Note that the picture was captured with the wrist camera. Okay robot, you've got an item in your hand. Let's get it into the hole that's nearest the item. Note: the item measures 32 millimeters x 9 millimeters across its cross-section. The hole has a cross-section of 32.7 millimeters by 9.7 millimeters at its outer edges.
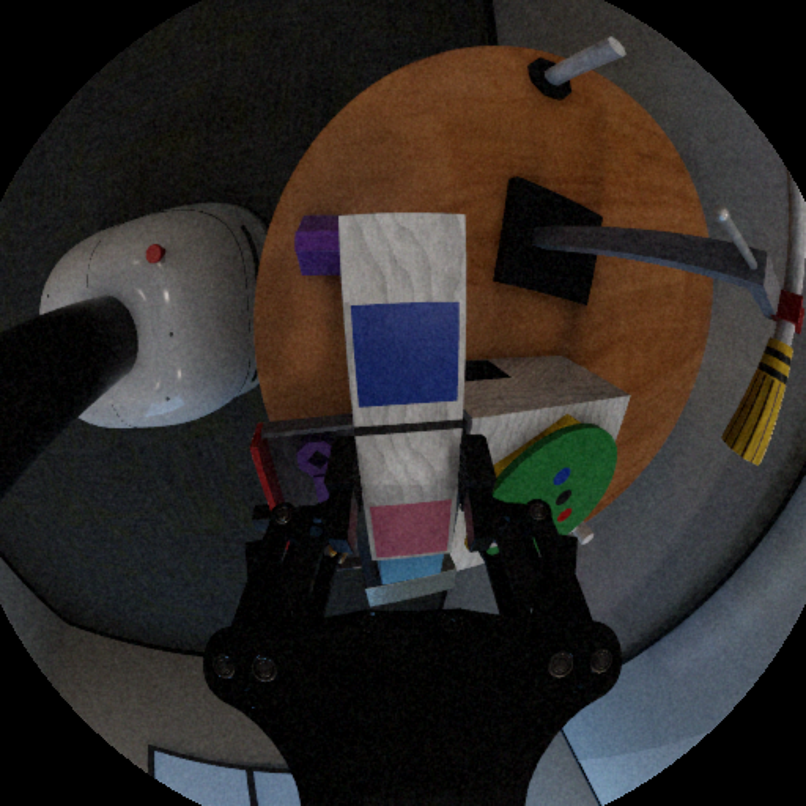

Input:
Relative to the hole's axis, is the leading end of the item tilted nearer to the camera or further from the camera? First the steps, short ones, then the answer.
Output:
If it were straight, the item would be seen about 35° from end-on
It's seen about 40° from end-on
Its tail end leans 40 - 35 = 5° further from the camera, so its leading end points nearer to the camera
Final answer: Nearer

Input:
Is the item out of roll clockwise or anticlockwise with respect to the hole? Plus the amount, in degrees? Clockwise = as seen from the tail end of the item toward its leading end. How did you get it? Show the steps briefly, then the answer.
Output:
Across its leading end, its midline runs from [371, 552] to [449, 545]
Matched to the hole, that would run from [372, 556] to [447, 541]
So it's rolled about 8° clockwise
Final answer: 8° clockwise

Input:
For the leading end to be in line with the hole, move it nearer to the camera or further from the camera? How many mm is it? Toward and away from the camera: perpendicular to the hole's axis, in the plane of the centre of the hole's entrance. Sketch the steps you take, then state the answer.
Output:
Leading end at [410, 549], hole at [404, 563]
Gap along the axis ≈ 41.2 mm
Pushed straight in, it lands at [411, 594]
Its miss has a component of 31.5 px nearer to the camera
Scale that way ≈ 1.56 px/mm
Offset = 31.5 / 1.56 = 20.2 mm
Final answer: 20.2 mm further

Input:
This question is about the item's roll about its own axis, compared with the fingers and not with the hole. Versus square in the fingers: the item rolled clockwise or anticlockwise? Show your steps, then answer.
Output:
Across its leading end, its midline runs from [371, 552] to [449, 545]
Square in the fingers, that would run from [371, 549] to [450, 548]
So it's rolled about 6° anticlockwise
Final answer: Anticlockwise

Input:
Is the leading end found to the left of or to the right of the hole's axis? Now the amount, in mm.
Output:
3.0 mm right

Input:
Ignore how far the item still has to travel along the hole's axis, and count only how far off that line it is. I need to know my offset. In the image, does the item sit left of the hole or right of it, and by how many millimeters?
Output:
Right of it, 3.0 mm
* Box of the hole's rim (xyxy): [373, 549, 436, 575]
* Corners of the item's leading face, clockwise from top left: [371, 544], [447, 537], [451, 553], [372, 561]
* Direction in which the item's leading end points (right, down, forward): [0.03, 0.92, 0.39]
